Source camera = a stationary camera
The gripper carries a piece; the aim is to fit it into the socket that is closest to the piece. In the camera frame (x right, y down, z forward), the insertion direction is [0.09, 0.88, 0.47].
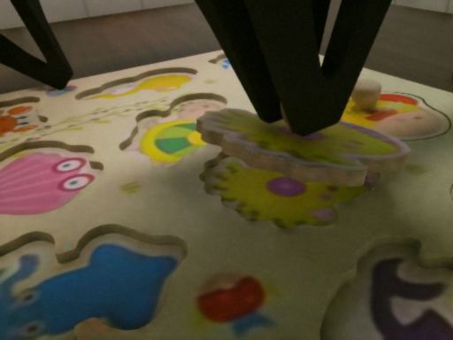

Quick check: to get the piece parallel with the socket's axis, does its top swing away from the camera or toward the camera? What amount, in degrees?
Toward, 10.2°

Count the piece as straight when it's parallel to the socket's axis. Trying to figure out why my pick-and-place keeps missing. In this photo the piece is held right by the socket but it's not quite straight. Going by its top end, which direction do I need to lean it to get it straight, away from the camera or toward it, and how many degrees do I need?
Toward the camera, 10.2°

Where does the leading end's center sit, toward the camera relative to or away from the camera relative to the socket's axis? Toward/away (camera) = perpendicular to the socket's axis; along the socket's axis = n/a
Toward

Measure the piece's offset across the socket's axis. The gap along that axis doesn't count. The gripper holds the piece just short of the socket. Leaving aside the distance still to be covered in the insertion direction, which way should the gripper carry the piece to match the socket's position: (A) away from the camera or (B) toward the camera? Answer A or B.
A

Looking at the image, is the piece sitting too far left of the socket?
No

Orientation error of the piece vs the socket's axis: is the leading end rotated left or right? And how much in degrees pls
Left, 10.5°
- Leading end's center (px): [298, 144]
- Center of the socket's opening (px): [286, 175]
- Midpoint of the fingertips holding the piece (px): [299, 122]
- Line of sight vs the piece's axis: 75.3°
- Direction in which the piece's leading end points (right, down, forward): [-0.12, 0.94, 0.33]
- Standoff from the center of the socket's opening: 19.2 mm
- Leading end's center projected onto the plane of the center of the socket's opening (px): [299, 202]
